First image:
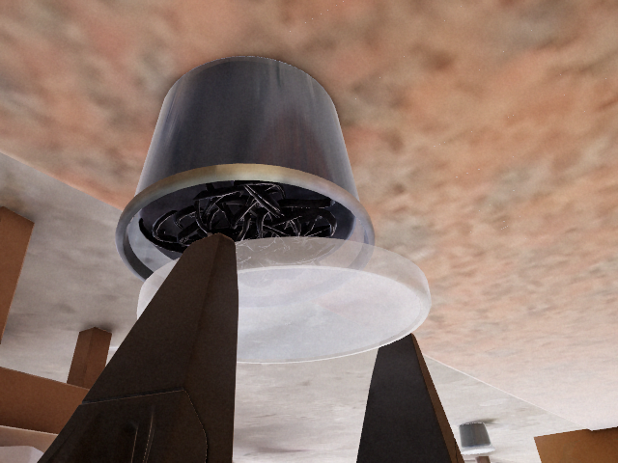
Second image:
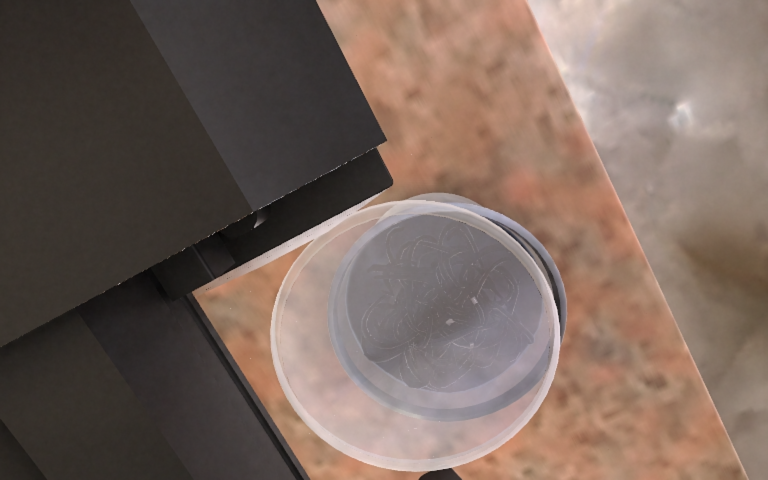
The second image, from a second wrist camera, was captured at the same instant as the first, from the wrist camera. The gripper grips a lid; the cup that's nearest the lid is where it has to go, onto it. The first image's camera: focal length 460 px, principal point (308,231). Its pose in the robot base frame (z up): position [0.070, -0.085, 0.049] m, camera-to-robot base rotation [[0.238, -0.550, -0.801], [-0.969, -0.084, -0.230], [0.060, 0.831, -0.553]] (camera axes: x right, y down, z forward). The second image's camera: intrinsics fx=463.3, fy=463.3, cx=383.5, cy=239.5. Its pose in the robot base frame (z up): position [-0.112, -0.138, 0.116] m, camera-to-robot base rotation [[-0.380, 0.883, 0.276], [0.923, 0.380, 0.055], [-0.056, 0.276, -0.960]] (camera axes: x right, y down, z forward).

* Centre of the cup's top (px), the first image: (249,257)
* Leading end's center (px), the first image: (286,305)
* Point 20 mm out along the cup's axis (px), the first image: (248,316)
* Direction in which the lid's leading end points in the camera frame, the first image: [-0.06, -0.86, 0.50]
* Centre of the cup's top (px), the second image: (445,321)
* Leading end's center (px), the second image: (412,338)
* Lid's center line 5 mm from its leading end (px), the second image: (413,345)
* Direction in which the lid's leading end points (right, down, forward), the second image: [0.05, -0.22, 0.97]
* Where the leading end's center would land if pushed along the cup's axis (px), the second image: (412,313)
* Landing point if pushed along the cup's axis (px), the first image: (284,256)

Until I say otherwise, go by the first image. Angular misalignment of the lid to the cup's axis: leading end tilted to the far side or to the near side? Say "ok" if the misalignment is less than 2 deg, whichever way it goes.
Near side

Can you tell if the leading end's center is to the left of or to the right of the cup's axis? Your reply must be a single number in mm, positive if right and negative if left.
11

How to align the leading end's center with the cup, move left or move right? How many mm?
Left, 11 mm
